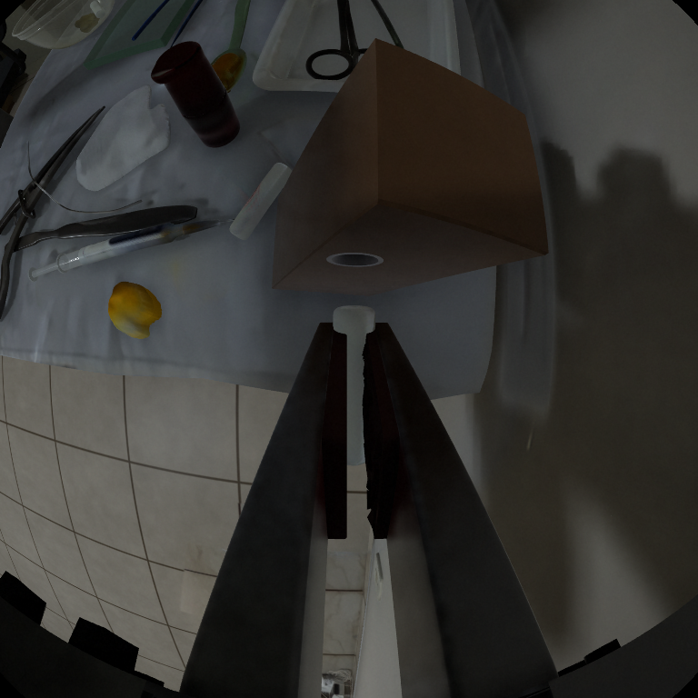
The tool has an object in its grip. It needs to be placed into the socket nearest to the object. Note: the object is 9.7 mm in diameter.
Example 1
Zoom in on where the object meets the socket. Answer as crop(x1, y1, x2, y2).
crop(250, 190, 530, 470)
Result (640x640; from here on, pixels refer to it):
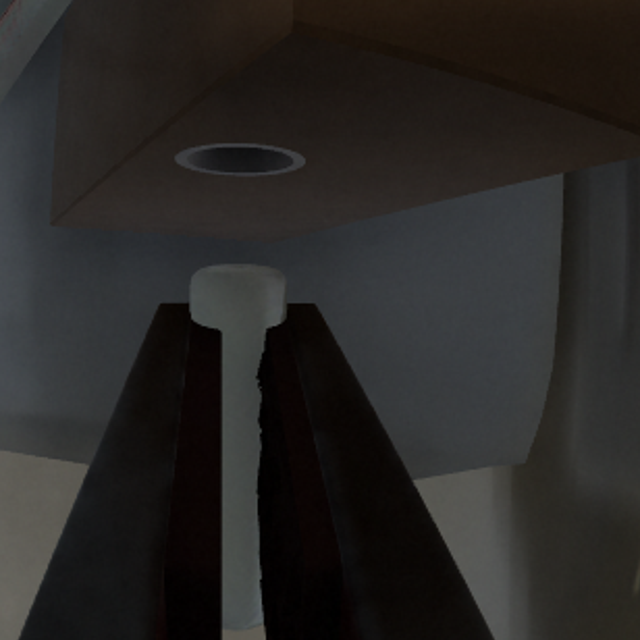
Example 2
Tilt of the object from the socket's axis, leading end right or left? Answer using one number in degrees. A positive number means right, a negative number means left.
-1
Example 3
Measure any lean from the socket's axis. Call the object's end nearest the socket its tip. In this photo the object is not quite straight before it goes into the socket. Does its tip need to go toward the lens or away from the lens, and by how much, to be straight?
Away from the lens, 12°
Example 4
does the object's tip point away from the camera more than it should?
no
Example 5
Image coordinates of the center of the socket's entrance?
(240, 160)
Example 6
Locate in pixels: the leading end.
(238, 267)
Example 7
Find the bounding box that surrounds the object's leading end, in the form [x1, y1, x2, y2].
[190, 262, 287, 272]
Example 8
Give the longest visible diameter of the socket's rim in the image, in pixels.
107
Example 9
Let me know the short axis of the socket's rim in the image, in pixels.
26
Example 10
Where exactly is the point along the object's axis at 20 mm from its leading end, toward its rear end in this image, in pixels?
(237, 456)
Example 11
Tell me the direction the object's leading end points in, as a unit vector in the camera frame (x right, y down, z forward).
[0.00, -0.97, -0.23]
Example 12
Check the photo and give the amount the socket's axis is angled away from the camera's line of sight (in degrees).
76
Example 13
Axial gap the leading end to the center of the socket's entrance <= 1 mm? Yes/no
no
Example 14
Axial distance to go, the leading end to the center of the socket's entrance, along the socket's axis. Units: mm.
11.5 mm
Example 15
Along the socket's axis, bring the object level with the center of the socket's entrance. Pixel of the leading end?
(241, 155)
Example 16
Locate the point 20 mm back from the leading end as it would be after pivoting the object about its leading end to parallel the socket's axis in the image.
(234, 466)
